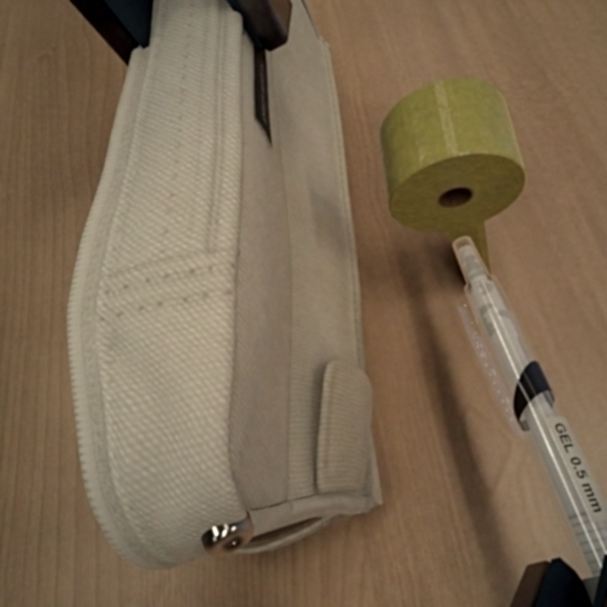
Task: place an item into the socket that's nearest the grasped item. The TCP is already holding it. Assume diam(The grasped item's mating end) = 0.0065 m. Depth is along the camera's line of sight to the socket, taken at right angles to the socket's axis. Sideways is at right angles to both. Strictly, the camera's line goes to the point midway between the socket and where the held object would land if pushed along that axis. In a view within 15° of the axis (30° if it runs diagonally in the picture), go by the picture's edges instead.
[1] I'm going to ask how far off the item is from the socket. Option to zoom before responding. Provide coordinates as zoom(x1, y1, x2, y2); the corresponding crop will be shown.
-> zoom(350, 120, 580, 350)
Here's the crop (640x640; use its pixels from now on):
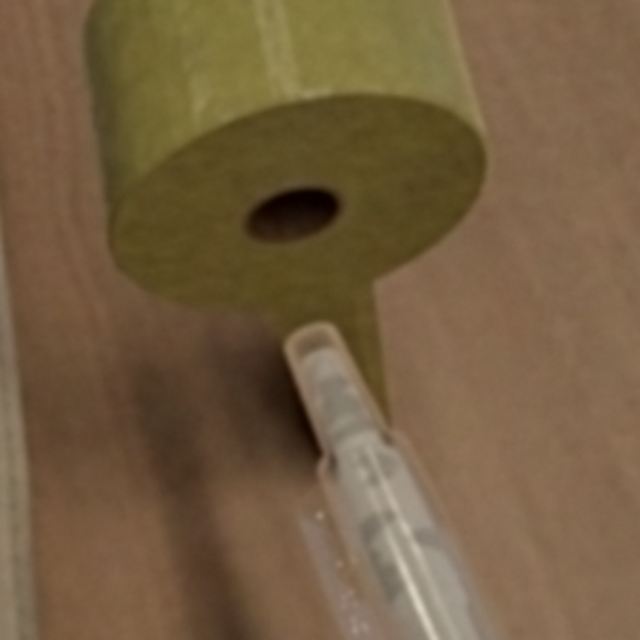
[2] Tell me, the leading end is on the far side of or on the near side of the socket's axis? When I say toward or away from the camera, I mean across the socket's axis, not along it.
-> Far side
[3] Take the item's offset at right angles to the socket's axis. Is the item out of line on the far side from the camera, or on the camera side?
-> On the far side from the camera, 10.3 mm.
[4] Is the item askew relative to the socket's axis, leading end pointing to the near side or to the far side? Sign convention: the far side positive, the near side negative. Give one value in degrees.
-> 7
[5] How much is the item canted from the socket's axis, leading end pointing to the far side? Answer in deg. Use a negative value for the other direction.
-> 7
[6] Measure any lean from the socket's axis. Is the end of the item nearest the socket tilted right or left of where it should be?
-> left
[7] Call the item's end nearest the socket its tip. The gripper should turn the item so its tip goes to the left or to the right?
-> So the tip goes to the right.
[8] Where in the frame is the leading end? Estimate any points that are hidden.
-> (309, 338)
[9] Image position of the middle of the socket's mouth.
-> (293, 215)
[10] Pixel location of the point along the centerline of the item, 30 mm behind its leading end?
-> (416, 575)
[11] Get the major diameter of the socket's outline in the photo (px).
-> 92 px
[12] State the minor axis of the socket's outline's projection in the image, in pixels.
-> 47 px
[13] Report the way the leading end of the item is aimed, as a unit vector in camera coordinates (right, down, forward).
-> [-0.16, -0.82, 0.55]
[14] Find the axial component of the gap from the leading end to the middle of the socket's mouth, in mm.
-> 9.0 mm
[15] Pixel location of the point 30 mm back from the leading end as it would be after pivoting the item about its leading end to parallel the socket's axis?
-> (364, 603)
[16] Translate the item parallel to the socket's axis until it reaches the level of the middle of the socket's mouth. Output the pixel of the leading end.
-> (295, 267)
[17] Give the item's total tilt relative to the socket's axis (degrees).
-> 12 degrees
